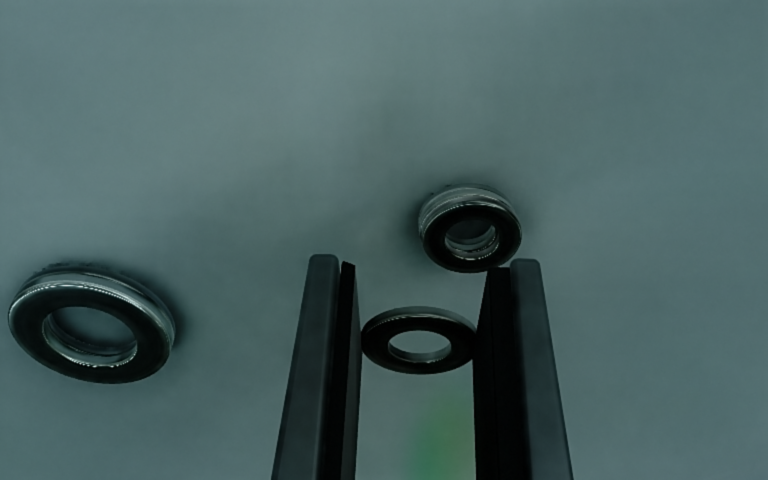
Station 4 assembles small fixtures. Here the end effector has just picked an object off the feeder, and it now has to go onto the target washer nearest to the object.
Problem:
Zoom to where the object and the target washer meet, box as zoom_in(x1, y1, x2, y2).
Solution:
zoom_in(260, 0, 650, 390)
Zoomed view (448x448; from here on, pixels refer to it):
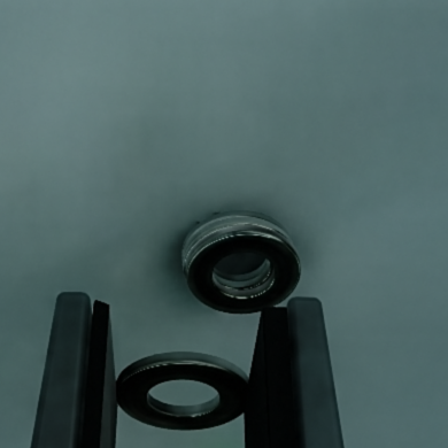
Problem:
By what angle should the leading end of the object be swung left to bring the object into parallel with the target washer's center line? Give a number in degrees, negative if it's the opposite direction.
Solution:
1.3
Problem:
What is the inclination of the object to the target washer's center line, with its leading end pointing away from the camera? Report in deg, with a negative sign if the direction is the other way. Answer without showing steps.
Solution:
-8.9
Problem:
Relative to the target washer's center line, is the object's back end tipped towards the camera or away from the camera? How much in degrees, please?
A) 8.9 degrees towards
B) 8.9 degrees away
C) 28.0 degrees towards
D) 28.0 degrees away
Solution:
B
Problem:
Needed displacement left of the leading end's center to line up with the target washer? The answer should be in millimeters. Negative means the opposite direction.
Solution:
-10.1
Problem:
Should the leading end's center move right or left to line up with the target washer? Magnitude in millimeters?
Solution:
10.1 mm right
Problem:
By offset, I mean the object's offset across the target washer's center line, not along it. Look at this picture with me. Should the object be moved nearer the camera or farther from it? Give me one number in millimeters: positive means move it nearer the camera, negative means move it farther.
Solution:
-4.5 mm
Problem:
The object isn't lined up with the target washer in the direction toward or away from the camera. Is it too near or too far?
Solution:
Too near
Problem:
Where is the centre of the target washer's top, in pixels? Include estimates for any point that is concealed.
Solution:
(243, 276)
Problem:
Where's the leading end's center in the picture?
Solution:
(183, 387)
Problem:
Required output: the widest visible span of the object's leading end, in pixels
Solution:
135
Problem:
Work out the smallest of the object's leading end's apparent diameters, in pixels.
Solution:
69
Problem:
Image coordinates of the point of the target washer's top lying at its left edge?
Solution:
(185, 278)
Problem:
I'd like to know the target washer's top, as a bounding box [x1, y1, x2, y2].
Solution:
[186, 232, 301, 315]
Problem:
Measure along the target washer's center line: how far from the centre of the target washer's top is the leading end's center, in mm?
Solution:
27.7 mm
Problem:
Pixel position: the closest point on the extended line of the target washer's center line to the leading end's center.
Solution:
(253, 404)
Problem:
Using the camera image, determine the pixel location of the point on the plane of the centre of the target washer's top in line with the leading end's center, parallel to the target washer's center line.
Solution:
(182, 259)
